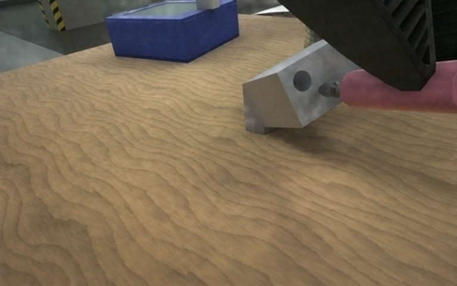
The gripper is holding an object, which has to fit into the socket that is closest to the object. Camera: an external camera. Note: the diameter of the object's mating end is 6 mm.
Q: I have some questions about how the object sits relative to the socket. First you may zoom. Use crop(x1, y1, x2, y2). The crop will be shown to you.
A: crop(270, 20, 390, 140)
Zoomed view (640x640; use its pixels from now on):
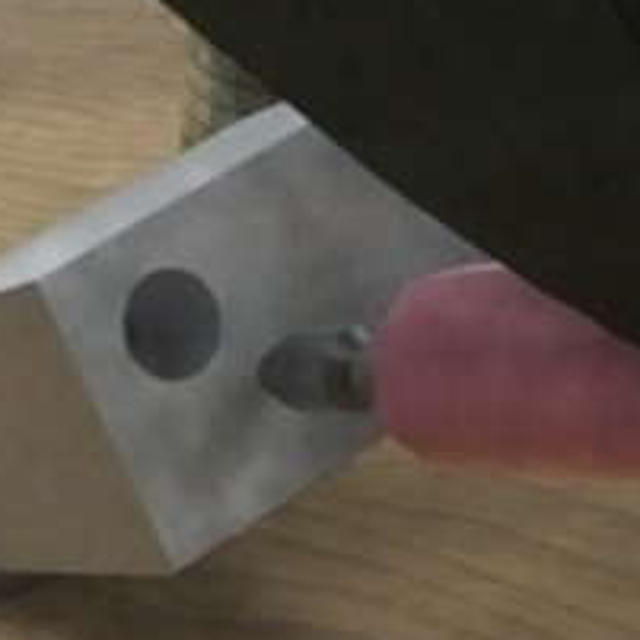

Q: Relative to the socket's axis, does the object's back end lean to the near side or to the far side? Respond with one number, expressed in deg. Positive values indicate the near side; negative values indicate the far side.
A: -1

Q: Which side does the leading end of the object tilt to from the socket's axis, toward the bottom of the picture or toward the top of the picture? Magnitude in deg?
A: Up, 5 degrees

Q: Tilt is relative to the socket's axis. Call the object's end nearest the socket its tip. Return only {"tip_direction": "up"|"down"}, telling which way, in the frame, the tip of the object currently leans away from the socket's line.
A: {"tip_direction": "up"}

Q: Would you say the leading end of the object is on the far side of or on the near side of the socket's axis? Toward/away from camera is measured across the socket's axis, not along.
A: Far side
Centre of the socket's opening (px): (172, 324)
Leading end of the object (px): (272, 371)
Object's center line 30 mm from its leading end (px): (596, 364)
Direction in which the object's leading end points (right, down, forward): [-0.35, -0.14, 0.93]
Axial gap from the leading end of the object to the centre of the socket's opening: 1.1 mm
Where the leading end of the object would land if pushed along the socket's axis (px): (264, 373)
